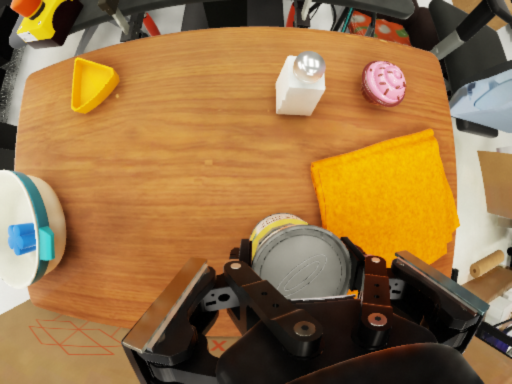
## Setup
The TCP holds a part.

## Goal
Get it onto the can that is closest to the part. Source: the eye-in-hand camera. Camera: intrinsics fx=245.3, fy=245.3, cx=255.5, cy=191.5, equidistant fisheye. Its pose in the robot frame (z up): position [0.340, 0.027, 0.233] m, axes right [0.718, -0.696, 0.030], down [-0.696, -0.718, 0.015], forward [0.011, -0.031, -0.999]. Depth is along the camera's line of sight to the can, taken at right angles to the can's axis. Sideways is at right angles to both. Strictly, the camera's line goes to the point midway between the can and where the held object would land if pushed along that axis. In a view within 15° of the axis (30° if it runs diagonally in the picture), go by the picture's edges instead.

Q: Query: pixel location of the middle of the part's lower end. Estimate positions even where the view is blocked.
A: (299, 271)
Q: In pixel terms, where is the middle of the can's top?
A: (290, 260)
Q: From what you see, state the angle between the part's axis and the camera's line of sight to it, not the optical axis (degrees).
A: 19
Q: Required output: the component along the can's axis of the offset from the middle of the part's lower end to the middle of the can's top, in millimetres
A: 30.1
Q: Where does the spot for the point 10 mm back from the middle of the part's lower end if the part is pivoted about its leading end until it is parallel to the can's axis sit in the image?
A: (302, 277)
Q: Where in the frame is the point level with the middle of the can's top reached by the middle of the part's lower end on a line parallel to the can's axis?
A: (291, 259)
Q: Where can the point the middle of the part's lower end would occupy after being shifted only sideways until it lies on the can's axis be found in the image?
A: (298, 273)
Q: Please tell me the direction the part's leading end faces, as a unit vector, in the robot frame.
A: [-0.03, -0.07, -1.00]
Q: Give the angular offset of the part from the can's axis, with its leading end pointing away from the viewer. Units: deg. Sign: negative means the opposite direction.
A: 4
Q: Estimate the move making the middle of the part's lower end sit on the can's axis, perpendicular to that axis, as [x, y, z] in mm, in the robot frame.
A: [-1.2, -0.4, 0.0]
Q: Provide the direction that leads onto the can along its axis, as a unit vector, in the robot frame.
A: [0.00, 0.00, -1.00]
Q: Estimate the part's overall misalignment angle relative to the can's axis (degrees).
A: 4
